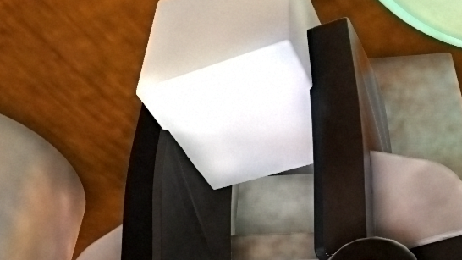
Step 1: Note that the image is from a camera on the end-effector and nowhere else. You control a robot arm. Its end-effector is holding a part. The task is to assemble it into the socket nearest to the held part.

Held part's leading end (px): [275, 123]
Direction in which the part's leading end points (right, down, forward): [0.42, 0.65, 0.64]
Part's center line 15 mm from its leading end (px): [240, 61]
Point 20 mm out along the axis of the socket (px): [273, 105]
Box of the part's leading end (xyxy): [209, 59, 346, 192]
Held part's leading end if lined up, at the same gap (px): [276, 122]
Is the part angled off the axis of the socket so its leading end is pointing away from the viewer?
No
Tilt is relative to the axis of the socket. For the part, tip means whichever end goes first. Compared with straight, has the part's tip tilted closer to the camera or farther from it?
Closer to the camera.
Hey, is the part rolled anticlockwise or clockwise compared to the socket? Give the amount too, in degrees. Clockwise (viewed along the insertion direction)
2° anticlockwise
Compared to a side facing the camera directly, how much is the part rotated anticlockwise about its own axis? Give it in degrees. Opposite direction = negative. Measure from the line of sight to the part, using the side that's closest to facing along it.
-21
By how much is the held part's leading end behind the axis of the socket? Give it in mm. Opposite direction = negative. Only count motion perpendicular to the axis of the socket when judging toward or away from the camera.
-0.2
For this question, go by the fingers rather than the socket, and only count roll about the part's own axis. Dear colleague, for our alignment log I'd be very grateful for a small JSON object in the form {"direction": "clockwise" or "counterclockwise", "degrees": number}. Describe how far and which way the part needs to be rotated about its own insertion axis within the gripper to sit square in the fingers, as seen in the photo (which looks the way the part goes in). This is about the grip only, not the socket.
{"direction": "clockwise", "degrees": 2}
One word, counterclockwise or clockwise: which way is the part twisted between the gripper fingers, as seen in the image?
counterclockwise
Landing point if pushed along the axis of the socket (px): [286, 180]
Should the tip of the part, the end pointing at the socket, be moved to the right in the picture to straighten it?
No
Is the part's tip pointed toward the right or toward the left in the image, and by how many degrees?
Toward the right, 15°
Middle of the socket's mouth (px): [287, 179]
